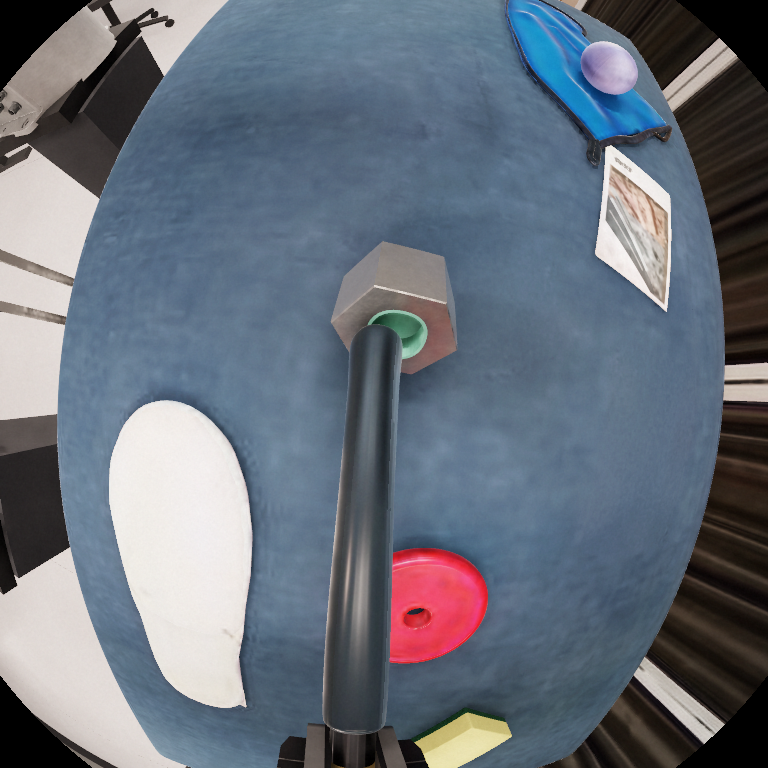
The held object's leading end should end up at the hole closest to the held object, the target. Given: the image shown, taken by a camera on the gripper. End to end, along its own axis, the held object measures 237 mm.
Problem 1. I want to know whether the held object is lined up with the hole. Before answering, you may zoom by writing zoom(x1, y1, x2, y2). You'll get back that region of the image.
zoom(240, 300, 520, 580)
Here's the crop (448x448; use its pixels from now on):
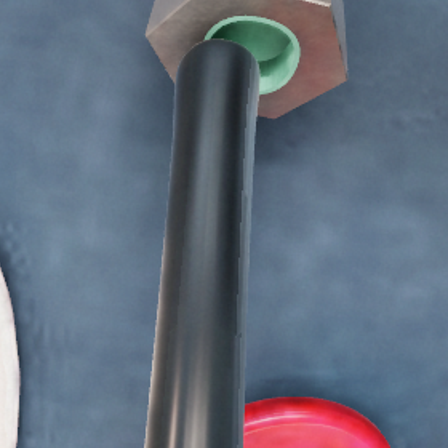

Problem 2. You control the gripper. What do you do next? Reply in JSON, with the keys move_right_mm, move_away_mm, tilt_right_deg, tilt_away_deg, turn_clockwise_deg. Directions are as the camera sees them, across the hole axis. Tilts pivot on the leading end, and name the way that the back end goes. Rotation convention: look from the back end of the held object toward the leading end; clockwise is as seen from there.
{"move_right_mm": 7.3, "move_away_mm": -1.3, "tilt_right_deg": -3, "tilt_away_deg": 1, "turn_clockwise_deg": 0}

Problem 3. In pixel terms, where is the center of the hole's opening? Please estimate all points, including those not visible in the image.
[249, 58]

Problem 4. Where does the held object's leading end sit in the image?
[218, 67]

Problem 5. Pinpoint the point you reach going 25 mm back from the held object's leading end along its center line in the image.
[212, 152]

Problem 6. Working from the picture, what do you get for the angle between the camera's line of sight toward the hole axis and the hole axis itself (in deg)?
47.7 degrees

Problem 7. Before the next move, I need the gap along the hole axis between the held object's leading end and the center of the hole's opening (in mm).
3.1 mm

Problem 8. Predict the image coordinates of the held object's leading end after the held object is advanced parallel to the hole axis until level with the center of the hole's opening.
[219, 58]

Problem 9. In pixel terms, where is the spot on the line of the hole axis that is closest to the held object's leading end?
[248, 67]
